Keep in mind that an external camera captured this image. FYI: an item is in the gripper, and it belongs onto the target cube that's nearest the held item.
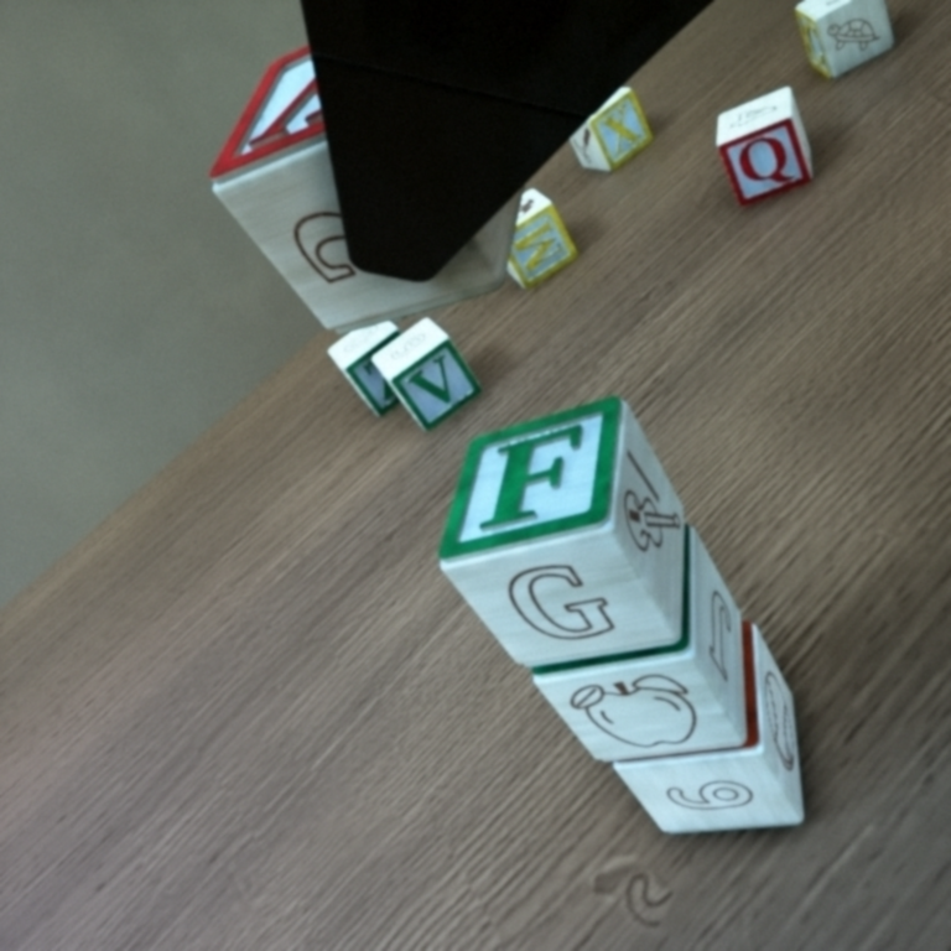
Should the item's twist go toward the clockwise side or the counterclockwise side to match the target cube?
counterclockwise
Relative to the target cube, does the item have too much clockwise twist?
Yes.
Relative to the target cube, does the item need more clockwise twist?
No.
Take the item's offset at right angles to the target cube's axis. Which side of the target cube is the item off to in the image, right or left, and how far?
Right, 6 mm
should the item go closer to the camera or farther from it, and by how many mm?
closer to the camera, 16 mm
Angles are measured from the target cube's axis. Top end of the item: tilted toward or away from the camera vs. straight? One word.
toward
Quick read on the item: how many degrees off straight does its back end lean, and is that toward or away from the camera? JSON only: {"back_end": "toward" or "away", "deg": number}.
{"back_end": "toward", "deg": 9.6}
